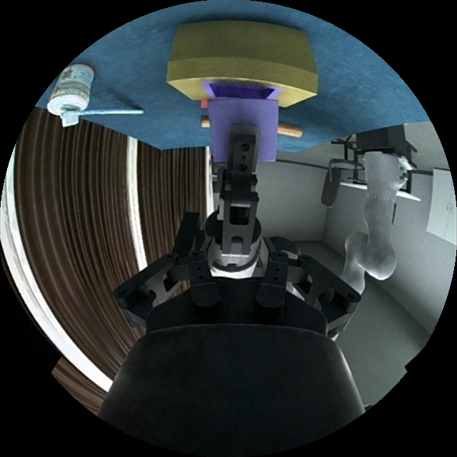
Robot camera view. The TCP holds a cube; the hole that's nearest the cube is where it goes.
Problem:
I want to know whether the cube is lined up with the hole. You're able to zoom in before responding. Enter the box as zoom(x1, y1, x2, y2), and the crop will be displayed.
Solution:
zoom(160, 10, 310, 160)
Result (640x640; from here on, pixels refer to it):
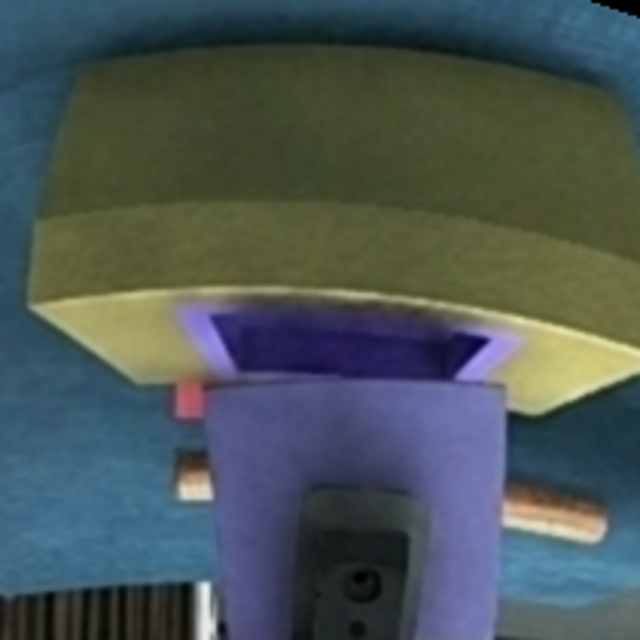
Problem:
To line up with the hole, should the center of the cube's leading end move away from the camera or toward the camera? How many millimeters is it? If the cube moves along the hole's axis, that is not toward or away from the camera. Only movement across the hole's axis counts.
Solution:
Hard to tell from this view: probably between 6 mm away and 18 mm away. I'd look again from closer, or from another side.
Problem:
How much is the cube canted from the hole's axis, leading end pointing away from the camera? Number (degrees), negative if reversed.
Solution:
-12
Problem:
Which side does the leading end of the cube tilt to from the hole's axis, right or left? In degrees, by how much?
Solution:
Left, 6 deg
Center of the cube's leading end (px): [348, 380]
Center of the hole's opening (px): [345, 352]
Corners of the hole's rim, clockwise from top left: [207, 314], [492, 338], [443, 388], [237, 372]
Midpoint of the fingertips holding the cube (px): [355, 492]
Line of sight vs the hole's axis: 74 deg
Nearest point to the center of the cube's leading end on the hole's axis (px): [342, 392]
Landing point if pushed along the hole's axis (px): [351, 335]
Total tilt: 14 deg
